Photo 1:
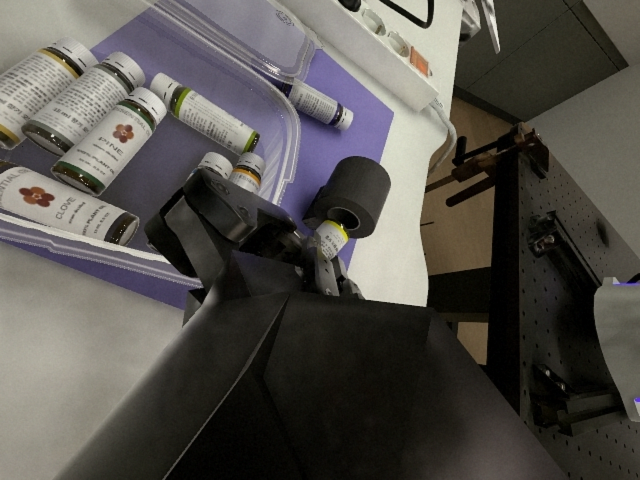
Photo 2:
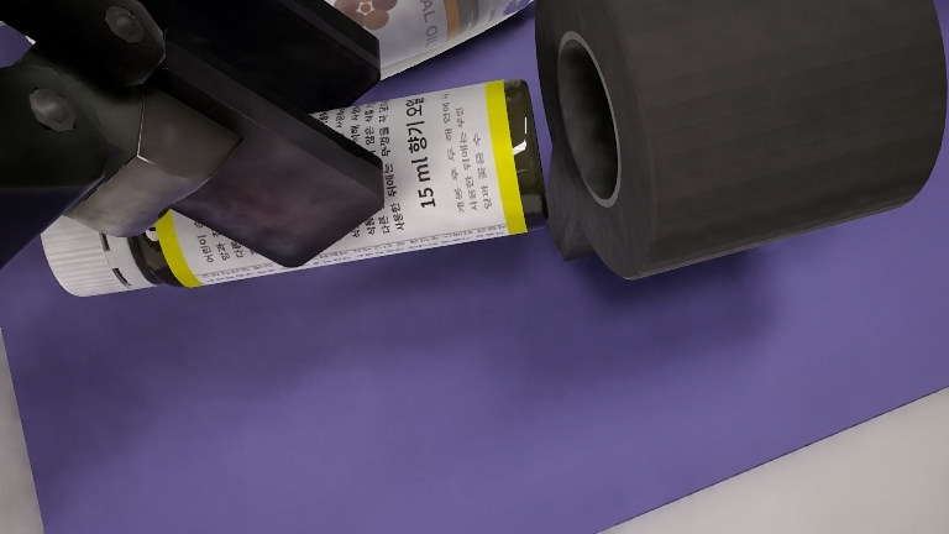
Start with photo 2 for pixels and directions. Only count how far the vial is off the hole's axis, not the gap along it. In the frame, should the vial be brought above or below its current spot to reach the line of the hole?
Above

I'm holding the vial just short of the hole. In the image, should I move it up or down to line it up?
up

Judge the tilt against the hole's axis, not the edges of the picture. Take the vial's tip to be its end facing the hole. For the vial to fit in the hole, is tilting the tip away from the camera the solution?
Yes

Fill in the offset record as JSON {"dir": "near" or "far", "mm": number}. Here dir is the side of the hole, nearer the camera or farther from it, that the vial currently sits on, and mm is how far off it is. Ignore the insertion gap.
{"dir": "far", "mm": 2.1}

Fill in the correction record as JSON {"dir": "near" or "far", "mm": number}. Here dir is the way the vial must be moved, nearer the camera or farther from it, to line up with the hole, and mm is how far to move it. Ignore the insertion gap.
{"dir": "near", "mm": 2.1}

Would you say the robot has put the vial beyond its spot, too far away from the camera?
Yes

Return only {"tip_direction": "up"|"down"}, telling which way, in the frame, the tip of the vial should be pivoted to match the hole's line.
{"tip_direction": "up"}
